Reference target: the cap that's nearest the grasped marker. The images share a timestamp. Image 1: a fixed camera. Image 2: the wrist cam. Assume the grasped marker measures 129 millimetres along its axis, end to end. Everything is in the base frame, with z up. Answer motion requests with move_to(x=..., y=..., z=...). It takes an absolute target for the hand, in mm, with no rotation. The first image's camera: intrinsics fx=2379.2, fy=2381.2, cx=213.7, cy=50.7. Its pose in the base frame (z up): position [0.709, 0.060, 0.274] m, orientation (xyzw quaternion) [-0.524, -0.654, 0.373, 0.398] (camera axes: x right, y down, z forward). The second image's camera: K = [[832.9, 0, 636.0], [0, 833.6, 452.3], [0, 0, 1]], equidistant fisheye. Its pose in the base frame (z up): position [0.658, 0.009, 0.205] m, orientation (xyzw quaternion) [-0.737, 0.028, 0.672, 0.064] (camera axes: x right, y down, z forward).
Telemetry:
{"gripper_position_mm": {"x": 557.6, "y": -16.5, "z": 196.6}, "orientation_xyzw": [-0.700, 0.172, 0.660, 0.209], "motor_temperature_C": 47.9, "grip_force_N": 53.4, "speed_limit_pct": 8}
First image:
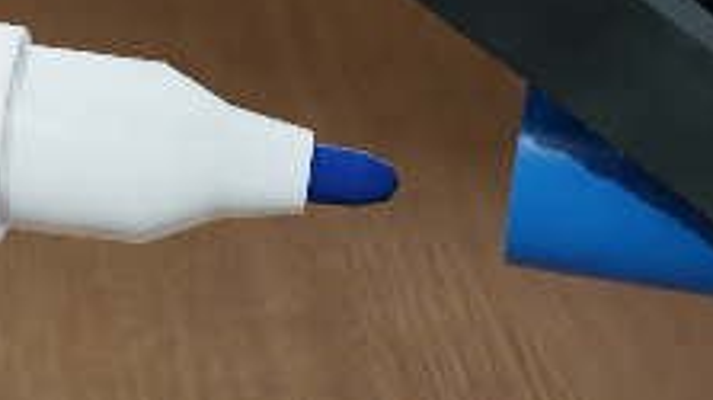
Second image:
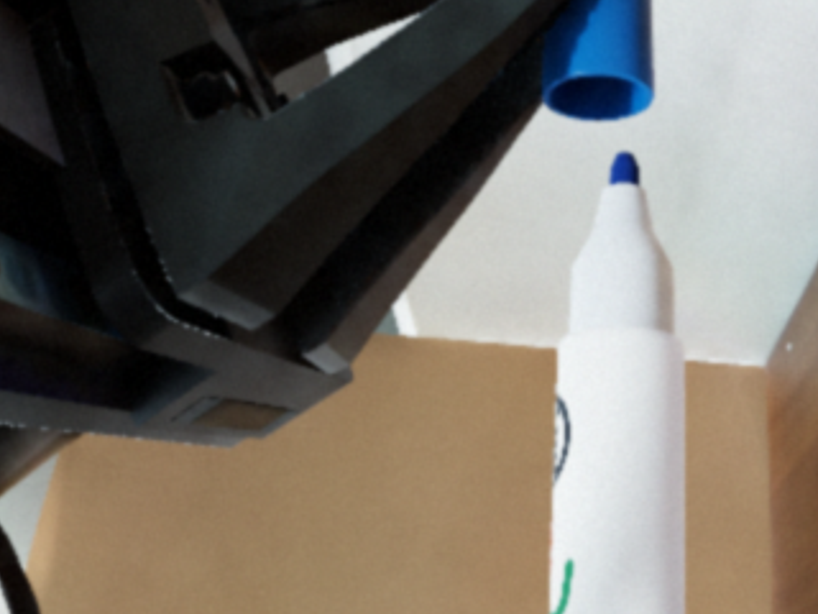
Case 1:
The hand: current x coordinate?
557.6 mm
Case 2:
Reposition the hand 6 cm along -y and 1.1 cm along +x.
move_to(x=568.6, y=-76.5, z=196.6)
